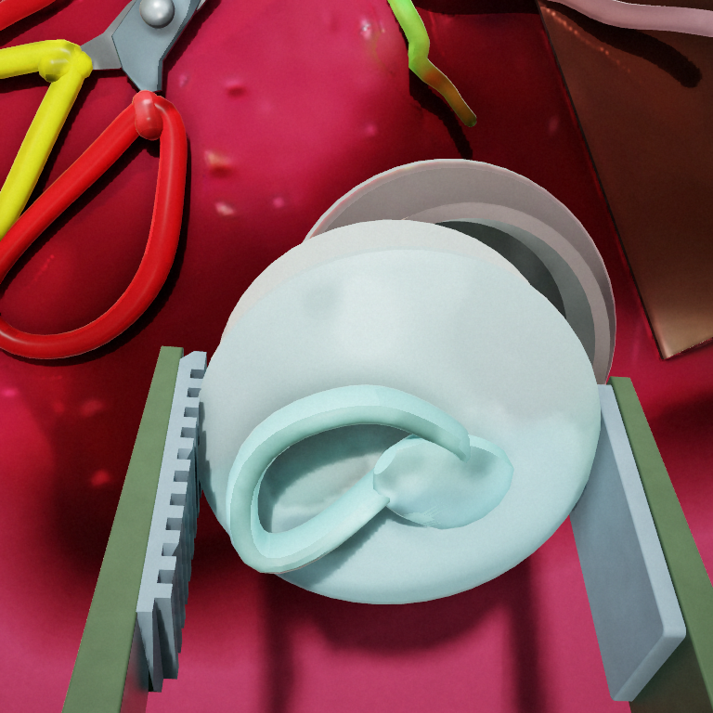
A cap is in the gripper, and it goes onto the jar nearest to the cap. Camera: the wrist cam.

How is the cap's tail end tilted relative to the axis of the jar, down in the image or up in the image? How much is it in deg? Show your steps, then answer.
Leading end at (387, 384)
30 mm back along its center line: (403, 471)
If it were straight, that would be at (399, 415)
The difference has a component of 58.1 px down in the image
At about 6.35 px/mm, that's 58.1 / 6.35 = 9.1 mm
Its tail end leans asin(9.1 / 30) = 18° that way, so its leading end points up in the image
Answer: down, 18 degrees
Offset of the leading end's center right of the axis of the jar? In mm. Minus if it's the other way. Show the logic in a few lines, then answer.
Leading end at (387, 384), jar at (469, 346)
Gap along the axis ≈ 11.4 mm
Pushed straight on, it lands at (383, 375)
Its miss has a component of 85.1 px left
Scale that way ≈ 4.98 px/mm
Offset = 85.1 / 4.98 = 17.1 mm
Answer: -17.1
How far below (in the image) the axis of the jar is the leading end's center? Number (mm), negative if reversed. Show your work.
Leading end at (387, 384), jar at (469, 346)
Gap along the axis ≈ 11.4 mm
Pushed straight on, it lands at (383, 375)
Its miss has a component of 28.1 px down in the image
Scale that way ≈ 4.95 px/mm
Offset = 28.1 / 4.95 = 5.7 mm
Answer: 5.7
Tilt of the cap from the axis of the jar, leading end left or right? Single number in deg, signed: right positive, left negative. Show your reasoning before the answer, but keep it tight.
Leading end at (387, 384)
30 mm back along its center line: (403, 471)
If it were straight, that would be at (399, 415)
The difference has a component of 5.3 px right
At about 6.48 px/mm, that's 5.3 / 6.48 = 0.8 mm
Its tail end leans asin(0.8 / 30) = 2° that way, so its leading end points left
Answer: -2
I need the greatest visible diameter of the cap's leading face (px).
342 px
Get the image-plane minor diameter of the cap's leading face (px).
303 px
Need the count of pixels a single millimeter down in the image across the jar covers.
5.0
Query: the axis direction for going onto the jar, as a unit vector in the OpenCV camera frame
[-0.03, -0.13, 0.99]
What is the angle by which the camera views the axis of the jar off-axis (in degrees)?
11 degrees
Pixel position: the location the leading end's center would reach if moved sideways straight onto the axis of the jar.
(478, 353)
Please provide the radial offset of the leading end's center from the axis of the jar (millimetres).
18.0 mm
